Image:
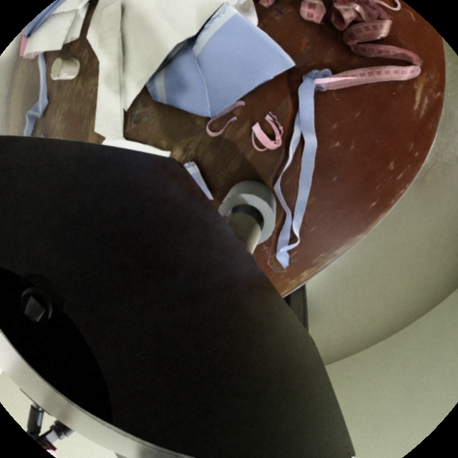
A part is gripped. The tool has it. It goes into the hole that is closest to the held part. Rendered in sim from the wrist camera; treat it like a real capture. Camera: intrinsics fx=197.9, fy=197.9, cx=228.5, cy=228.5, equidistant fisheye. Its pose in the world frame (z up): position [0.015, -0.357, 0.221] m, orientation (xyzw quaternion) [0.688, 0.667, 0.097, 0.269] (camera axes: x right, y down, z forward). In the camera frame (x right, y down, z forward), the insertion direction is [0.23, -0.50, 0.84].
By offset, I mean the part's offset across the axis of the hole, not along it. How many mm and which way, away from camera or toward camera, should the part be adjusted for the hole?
4.9 mm toward the camera.
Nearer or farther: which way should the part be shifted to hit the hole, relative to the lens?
Nearer
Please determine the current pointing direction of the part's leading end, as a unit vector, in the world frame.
[0.01, 0.14, -0.99]
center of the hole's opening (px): (245, 221)
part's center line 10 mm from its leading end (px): (239, 234)
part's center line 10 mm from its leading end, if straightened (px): (240, 234)
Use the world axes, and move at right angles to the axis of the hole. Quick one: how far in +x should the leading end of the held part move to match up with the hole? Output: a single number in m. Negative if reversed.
-0.0046
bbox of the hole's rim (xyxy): [226, 204, 264, 237]
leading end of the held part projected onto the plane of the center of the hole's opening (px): (243, 225)
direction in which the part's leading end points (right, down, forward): [0.36, -0.48, 0.80]
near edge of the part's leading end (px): (247, 213)
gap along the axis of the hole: 0.0086 m
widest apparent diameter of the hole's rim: 38 px
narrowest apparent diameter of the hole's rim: 33 px
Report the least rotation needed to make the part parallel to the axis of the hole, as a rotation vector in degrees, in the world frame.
[-8, 1, 0]
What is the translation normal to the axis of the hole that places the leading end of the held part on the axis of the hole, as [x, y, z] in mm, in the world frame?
[-4.6, 1.8, 0.0]
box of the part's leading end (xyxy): [224, 212, 260, 245]
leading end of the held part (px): (242, 229)
